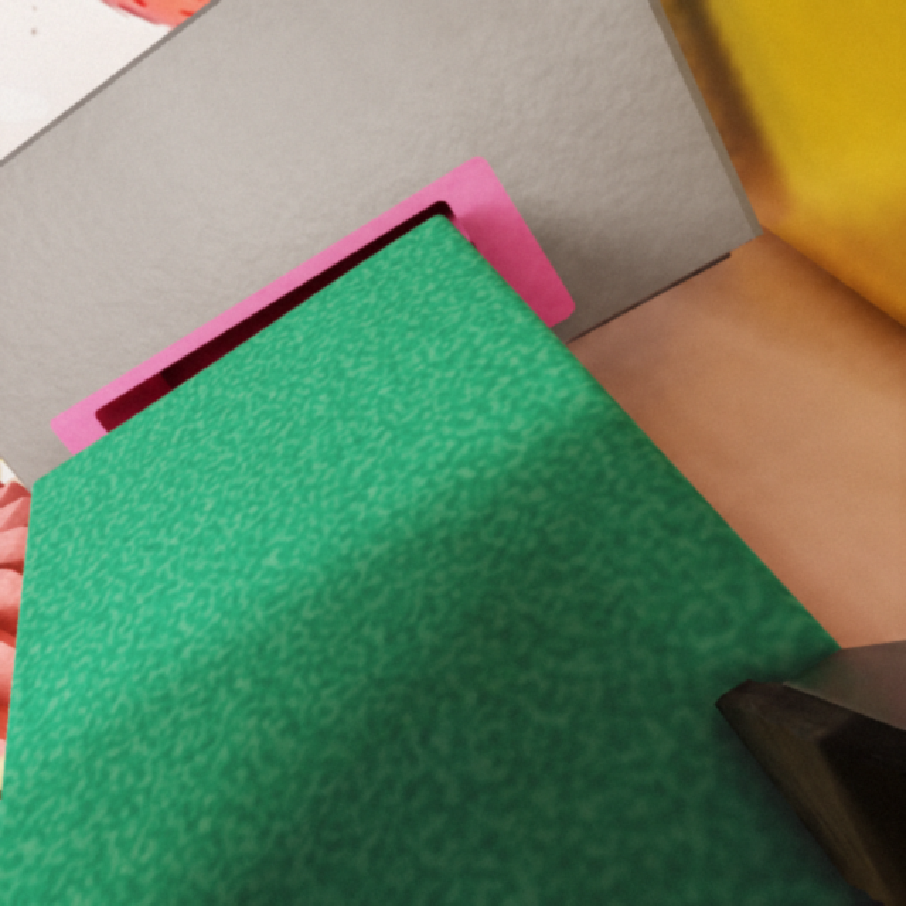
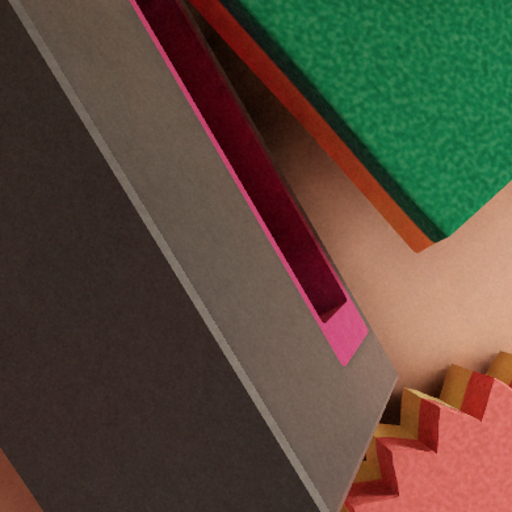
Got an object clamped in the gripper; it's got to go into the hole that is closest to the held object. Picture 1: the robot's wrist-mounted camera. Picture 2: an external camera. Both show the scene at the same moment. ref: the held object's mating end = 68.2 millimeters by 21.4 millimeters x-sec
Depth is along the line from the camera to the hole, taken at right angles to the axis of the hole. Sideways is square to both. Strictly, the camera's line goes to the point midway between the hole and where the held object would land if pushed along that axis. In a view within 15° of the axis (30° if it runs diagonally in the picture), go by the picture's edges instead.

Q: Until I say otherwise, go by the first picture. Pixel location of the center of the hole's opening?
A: [299, 369]
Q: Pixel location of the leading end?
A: [280, 393]
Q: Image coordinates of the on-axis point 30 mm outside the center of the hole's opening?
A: [238, 436]
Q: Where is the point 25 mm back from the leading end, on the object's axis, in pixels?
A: [315, 503]
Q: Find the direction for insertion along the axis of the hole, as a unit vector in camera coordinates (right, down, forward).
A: [0.07, -0.37, 0.93]
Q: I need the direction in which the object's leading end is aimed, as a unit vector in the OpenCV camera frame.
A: [-0.33, -0.58, 0.74]
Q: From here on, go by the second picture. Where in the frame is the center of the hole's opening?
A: [241, 147]
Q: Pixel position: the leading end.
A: [303, 107]
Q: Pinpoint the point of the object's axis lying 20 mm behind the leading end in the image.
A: [384, 47]
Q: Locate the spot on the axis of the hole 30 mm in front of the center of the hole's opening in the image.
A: [386, 66]
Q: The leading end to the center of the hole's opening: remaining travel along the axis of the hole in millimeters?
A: 13.3 mm
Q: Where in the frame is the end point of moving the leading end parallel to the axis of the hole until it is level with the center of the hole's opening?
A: [239, 143]
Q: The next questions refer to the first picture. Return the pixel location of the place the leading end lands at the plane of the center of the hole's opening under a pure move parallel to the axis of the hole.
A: [303, 368]
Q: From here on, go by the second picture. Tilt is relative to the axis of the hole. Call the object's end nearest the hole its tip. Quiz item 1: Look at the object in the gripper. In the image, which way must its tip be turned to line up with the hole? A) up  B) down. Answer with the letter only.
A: A
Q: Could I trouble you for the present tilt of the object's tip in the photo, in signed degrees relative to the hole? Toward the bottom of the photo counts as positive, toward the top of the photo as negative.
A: +7°
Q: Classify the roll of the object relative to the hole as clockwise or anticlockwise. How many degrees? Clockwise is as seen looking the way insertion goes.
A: 1° clockwise
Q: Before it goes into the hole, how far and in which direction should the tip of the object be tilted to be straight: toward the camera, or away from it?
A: 28° away from the camera
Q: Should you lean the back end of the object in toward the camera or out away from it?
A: toward
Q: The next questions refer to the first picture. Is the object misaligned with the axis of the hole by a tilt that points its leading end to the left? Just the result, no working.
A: Yes
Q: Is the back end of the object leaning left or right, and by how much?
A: Right, 23°
